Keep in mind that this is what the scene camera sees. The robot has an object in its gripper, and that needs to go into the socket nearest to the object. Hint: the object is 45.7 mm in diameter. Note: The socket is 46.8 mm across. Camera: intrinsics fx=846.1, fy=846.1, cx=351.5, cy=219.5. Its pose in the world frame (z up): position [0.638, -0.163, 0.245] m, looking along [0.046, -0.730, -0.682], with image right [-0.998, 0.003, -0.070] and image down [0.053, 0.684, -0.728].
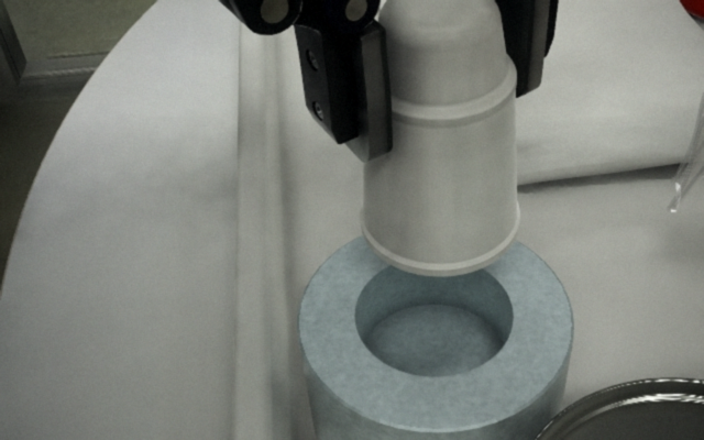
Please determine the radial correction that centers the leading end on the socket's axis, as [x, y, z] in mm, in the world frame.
[2.9, 13.9, 0.0]
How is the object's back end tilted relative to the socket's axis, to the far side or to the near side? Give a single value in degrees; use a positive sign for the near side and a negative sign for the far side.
0
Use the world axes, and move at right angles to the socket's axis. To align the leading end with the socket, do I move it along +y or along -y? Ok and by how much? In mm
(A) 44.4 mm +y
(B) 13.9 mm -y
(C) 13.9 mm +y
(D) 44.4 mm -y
C
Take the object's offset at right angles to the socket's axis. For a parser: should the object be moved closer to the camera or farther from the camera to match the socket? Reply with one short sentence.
It should be moved closer to the camera.
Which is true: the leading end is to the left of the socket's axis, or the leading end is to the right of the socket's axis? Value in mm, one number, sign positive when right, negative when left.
1.8
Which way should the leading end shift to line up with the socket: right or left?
Left
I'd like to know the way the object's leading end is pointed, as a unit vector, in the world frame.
[0.00, -0.01, -1.00]
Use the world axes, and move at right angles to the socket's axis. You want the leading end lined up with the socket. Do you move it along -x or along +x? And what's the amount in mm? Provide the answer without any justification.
2.9 mm +x
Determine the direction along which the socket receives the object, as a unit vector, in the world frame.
[0.00, 0.00, -1.00]
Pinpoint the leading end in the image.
x=439, y=219
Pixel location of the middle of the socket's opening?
x=433, y=312
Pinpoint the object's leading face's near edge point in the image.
x=439, y=277
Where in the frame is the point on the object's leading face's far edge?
x=438, y=168
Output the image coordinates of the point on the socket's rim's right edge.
x=513, y=312
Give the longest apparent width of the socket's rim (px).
158
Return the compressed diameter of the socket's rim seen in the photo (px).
121
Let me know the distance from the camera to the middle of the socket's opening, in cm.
25.4 cm
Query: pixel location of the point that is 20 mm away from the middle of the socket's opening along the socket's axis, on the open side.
x=432, y=265
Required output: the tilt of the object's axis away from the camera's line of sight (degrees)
46
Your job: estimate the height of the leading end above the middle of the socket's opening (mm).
24.7
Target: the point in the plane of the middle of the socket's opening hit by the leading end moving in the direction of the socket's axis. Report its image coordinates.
x=439, y=277
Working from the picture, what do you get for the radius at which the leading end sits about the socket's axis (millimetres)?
14.2
